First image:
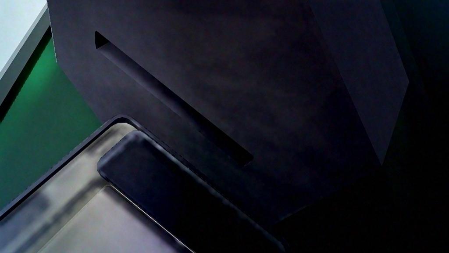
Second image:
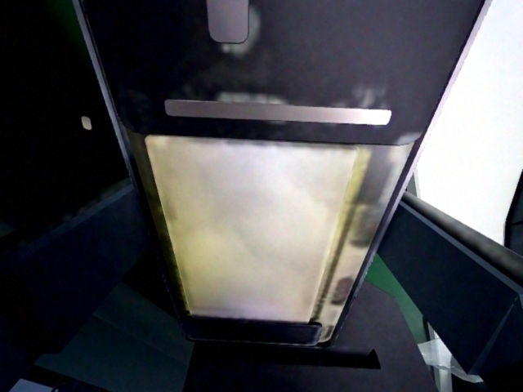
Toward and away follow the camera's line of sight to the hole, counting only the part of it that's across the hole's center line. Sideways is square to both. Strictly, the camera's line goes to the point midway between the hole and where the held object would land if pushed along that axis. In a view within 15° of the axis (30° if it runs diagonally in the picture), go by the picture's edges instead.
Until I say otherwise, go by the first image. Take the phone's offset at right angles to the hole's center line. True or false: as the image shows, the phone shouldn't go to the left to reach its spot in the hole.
False

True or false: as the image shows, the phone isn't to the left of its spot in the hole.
True

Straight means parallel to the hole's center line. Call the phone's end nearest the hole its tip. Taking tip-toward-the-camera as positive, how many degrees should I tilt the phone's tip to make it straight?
-3 degrees

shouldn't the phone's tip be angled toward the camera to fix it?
no

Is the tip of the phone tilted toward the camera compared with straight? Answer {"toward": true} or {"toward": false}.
{"toward": true}
